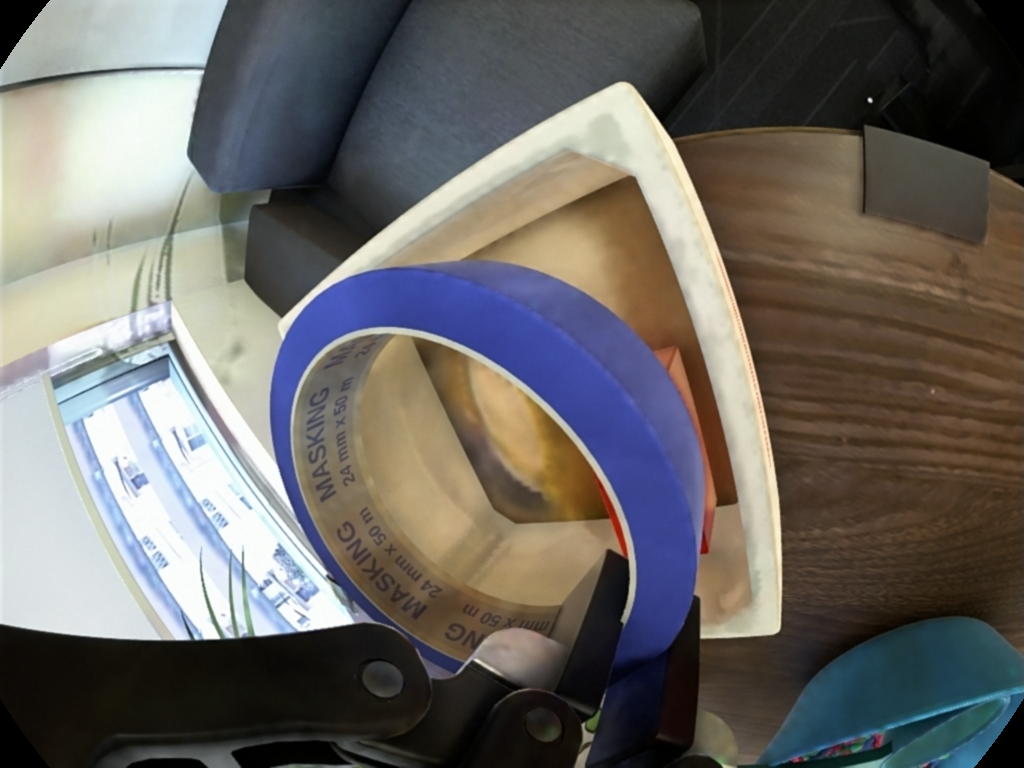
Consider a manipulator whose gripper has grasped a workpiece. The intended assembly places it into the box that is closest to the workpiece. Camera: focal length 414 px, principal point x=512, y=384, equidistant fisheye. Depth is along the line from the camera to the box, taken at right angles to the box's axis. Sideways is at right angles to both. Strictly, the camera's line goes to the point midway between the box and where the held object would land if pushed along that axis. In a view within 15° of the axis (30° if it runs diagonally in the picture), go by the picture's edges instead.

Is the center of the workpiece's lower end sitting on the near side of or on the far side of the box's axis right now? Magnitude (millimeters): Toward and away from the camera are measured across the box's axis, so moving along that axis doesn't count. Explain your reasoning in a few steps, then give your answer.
Leading end at x=483, y=481, box at x=484, y=470
Gap along the axis ≈ 9.1 mm
Pushed straight in, it lands at x=502, y=461
Its miss has a component of 19.2 px to the near side
Scale that way ≈ 2.73 px/mm
Offset = 19.2 / 2.73 = 7.0 mm
Answer: 7.0 mm to the near side

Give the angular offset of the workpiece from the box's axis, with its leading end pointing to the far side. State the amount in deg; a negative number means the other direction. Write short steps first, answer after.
If it were straight, the workpiece would be seen about 49° from end-on
It's seen about 44° from end-on
Its back end leans 49 - 44 = 5° to the near side, so its leading end points to the far side
Answer: 5

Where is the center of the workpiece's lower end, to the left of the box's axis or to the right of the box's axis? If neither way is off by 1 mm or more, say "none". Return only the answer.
Right
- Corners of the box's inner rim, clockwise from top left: x=288, y=334, x=610, y=123, x=757, y=623, x=435, y=602
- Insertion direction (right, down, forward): [0.48, -0.37, 0.80]
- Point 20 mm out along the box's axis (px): x=438, y=516
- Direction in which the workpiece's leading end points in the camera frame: [0.44, -0.30, 0.85]
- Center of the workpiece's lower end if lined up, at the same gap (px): x=464, y=490
